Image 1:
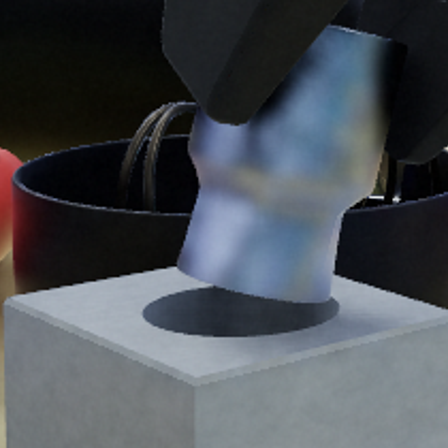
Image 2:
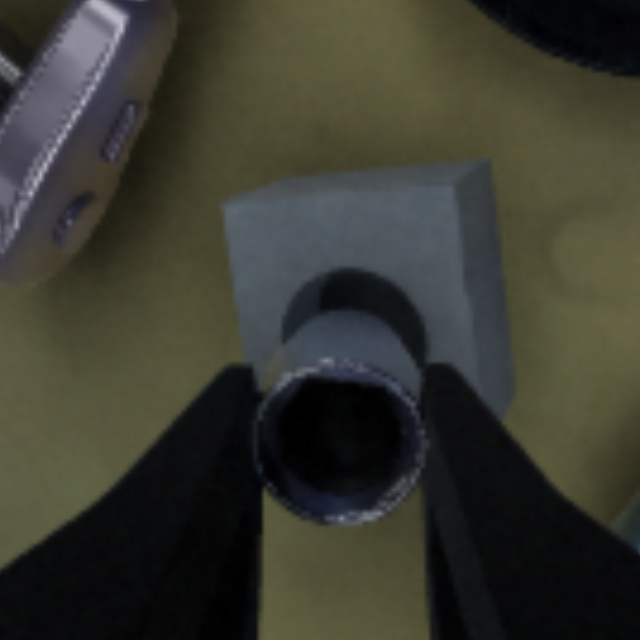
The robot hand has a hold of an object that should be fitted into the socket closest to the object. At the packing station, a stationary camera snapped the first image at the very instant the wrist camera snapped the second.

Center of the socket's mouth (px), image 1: [242, 308]
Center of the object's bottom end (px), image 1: [253, 284]
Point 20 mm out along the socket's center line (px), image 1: [242, 97]
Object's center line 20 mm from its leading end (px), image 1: [304, 73]
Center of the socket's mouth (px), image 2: [353, 343]
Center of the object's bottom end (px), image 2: [346, 367]
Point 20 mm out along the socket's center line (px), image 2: [298, 394]
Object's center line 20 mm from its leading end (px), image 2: [340, 428]
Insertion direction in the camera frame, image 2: [0.21, -0.13, 0.97]
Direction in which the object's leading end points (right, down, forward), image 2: [-0.05, -0.15, 0.99]
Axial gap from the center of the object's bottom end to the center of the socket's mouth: 2.9 mm
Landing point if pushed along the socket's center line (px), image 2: [353, 360]
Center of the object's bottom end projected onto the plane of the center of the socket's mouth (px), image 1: [253, 314]
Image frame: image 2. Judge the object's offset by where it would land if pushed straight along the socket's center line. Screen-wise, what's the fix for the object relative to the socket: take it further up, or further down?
Take it further up on the screen.
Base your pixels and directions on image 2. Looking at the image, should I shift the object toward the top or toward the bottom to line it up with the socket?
Shift it toward the top of the image.
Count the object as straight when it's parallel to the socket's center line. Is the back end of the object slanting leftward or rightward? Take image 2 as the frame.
It slants rightward.
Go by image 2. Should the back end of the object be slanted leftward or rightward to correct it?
It should be slanted leftward.
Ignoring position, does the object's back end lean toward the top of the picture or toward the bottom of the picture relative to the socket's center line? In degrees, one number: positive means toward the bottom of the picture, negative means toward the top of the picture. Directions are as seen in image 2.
1
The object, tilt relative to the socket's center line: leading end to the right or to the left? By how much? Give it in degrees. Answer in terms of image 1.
Left, 13°
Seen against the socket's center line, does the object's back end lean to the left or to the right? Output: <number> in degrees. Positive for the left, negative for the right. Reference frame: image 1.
-13
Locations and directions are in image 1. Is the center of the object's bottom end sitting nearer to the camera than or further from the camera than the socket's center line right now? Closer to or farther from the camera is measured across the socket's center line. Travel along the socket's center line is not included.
Nearer
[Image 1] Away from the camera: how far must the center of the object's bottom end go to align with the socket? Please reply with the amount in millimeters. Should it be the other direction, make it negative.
1.9
